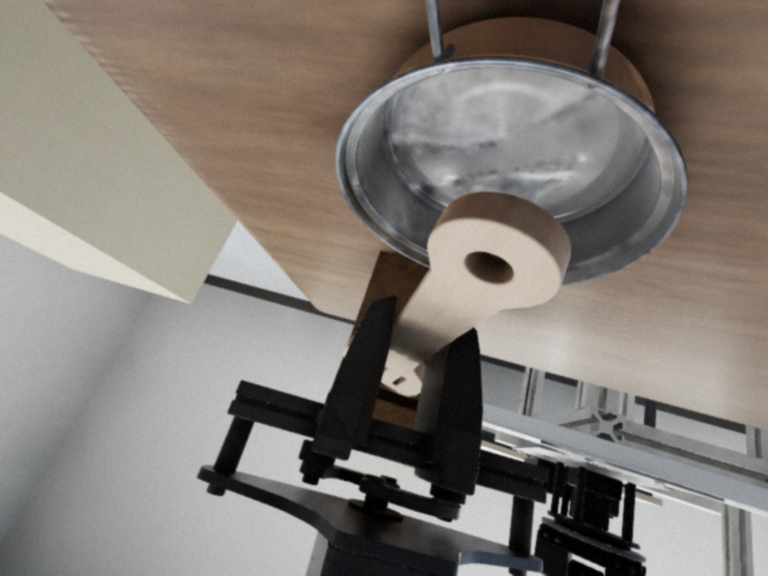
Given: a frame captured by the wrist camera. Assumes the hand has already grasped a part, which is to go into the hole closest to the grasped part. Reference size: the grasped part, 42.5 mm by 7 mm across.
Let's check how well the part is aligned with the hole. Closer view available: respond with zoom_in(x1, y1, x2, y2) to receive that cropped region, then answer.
zoom_in(280, 260, 490, 470)
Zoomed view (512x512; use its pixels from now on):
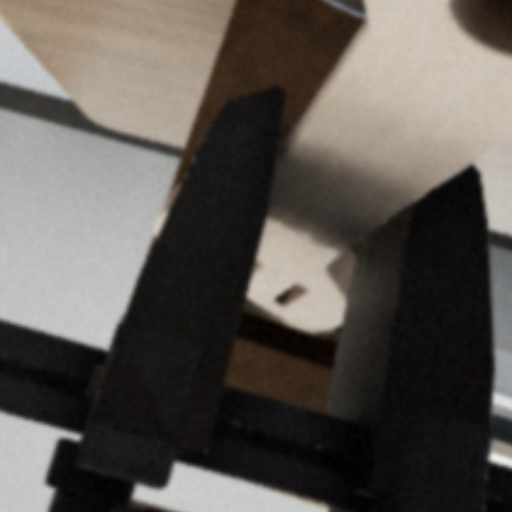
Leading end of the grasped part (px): (237, 275)
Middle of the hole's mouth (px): (265, 327)
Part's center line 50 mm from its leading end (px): (282, 229)
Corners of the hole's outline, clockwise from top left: (179, 279), (361, 339), (352, 375), (168, 314)
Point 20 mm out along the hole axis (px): (277, 321)
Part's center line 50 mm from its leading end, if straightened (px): (262, 240)
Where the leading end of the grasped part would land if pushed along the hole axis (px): (235, 277)
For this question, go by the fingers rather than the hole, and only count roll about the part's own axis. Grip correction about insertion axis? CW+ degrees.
-13.3°
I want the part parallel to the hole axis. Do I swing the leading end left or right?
Right
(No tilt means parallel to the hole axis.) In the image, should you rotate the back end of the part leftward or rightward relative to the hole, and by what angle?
Leftward, 4.0°
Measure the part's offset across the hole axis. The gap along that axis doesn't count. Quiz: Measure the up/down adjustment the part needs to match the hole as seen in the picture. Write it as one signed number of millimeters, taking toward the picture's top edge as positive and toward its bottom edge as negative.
-10.9 mm
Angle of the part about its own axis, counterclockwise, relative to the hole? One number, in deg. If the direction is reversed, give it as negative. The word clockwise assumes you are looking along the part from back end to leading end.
-11.1
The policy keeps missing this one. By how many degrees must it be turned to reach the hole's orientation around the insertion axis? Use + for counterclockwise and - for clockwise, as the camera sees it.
11.1°
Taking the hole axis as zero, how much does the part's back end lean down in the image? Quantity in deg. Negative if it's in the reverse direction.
-2.2
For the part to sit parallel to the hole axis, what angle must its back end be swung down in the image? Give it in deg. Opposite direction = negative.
2.2
